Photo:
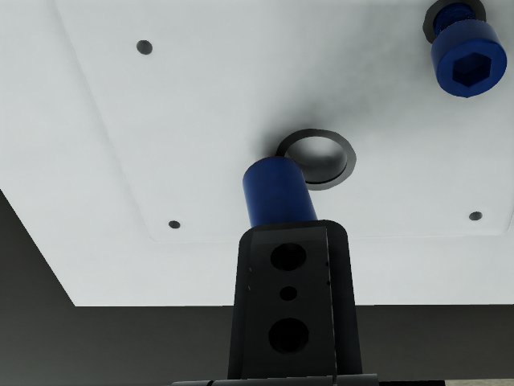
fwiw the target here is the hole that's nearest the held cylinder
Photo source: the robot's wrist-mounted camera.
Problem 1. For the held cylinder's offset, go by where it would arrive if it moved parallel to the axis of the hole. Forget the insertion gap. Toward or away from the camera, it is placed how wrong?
Too far away from the camera
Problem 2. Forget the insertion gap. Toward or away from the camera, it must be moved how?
Toward the camera
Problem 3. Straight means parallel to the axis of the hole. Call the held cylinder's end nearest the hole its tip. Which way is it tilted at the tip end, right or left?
left
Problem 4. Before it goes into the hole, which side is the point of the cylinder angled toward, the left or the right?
It's angled toward the left.
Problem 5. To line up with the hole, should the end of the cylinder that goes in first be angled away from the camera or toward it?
toward
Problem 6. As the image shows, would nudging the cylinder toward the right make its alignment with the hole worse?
No
